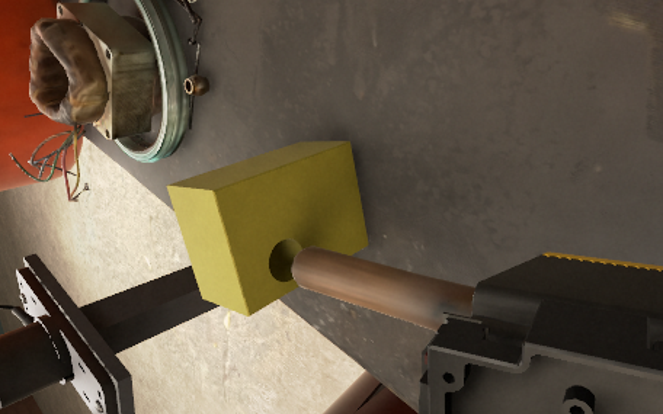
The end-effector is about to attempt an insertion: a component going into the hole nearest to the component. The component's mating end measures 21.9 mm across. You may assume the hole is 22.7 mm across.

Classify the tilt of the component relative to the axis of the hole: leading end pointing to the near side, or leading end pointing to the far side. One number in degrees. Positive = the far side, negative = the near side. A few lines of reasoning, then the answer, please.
Leading end at (303, 265)
50 mm back along its center line: (380, 288)
If it were straight, that would be at (376, 282)
The difference has a component of 5.5 px to the far side
At about 1.38 px/mm, that's 5.5 / 1.38 = 4.0 mm
Its back end leans asin(4.0 / 50) = 5° that way, so its leading end points to the near side
Answer: -5
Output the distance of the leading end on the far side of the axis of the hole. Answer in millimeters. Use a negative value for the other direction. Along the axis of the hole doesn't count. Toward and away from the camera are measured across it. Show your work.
Leading end at (303, 265), hole at (286, 260)
Gap along the axis ≈ 7.1 mm
Pushed straight in, it lands at (294, 263)
Its miss has a component of 8.0 px to the far side
Scale that way ≈ 1.47 px/mm
Offset = 8.0 / 1.47 = 5.4 mm
Answer: 5.4
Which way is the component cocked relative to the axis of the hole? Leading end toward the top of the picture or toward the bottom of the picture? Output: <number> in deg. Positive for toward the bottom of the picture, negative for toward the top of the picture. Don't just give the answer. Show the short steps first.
Leading end at (303, 265)
50 mm back along its center line: (380, 288)
If it were straight, that would be at (376, 282)
The difference has a component of 4.0 px toward the bottom of the picture
At about 2.23 px/mm, that's 4.0 / 2.23 = 1.8 mm
Its back end leans asin(1.8 / 50) = 2° that way, so its leading end points toward the top of the picture
Answer: -2
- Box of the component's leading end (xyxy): [289, 247, 315, 282]
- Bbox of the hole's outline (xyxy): [268, 238, 303, 282]
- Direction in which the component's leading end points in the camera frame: [-0.79, -0.16, 0.60]
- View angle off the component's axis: 47 degrees
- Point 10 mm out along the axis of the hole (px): (299, 263)
